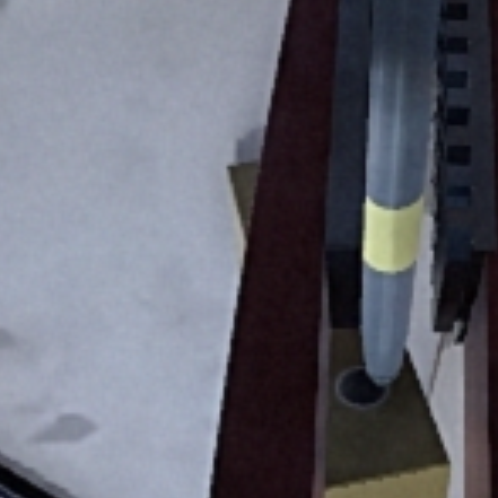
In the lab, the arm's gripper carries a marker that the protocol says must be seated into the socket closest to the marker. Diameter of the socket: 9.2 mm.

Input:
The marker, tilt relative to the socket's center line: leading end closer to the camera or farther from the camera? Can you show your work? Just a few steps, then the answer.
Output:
If it were straight, the marker would be seen about 41° from end-on
It's seen about 24° from end-on
Its rear end leans 41 - 24 = 17° closer to the camera, so its leading end points farther from the camera
=> farther
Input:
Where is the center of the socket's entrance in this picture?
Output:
[362, 386]
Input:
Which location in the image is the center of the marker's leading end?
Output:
[382, 382]
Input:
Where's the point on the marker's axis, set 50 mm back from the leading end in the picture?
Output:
[389, 252]
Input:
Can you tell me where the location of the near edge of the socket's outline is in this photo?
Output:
[362, 405]
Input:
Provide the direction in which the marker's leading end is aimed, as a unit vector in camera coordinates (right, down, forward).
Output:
[-0.06, 0.43, 0.90]
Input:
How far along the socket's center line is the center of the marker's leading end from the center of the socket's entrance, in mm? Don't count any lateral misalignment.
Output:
1.3 mm
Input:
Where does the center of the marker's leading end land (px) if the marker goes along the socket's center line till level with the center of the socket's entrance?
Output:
[381, 387]
